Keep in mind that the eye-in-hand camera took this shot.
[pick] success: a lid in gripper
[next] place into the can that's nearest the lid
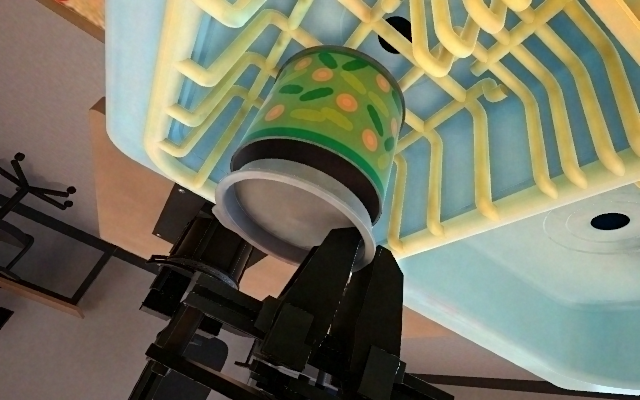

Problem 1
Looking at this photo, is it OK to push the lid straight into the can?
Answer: Not yet. Tilt the lid's tail end 3 degrees to the right, pivoting on its leading end. Shift the lid 1.2 mm to the left and 3.9 mm nearer to the camera. Then slide it straight in.
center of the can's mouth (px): [304, 194]
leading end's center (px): [301, 210]
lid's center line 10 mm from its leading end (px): [291, 230]
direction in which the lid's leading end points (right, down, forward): [0.33, -0.76, 0.56]
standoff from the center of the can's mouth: 5.3 mm
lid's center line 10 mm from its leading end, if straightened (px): [293, 231]
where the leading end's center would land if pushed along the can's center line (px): [305, 200]
